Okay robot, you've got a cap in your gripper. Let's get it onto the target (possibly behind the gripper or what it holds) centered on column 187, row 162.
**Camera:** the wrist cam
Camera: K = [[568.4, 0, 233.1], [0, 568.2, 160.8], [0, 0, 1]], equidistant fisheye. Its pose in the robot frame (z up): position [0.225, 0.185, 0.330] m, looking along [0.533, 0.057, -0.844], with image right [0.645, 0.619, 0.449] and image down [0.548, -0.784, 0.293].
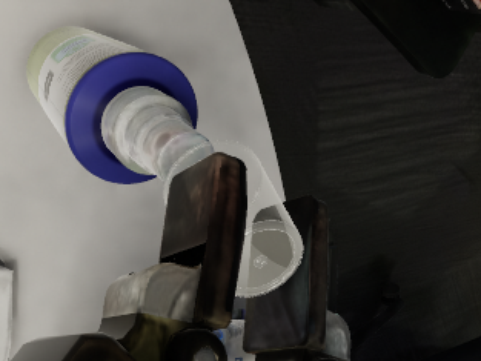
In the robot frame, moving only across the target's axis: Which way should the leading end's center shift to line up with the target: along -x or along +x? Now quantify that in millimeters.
-x, 2 mm
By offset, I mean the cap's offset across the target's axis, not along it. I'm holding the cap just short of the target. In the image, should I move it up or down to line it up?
up
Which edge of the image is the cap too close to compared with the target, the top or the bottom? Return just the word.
bottom
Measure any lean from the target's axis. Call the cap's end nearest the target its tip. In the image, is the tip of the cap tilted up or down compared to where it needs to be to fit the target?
up
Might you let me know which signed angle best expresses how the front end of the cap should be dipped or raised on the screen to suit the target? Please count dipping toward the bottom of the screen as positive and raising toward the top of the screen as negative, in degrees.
+10.5°
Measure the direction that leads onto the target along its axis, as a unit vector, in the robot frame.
[0.00, 0.00, -1.00]
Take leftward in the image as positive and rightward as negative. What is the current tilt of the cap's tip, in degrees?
-6.2°
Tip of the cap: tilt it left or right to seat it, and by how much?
Left by 6.2°
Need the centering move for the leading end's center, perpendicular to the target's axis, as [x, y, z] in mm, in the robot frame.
[-2.1, 0.6, 0.0]
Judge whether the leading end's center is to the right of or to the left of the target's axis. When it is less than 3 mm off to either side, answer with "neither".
neither
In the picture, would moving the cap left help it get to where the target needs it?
Yes
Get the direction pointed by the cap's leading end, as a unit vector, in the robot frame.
[-0.05, 0.21, -0.98]
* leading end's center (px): (213, 185)
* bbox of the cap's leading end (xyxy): [163, 138, 262, 228]
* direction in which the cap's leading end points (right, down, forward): [-0.34, -0.47, 0.81]
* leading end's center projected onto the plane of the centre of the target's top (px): (191, 168)
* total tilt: 12.2°
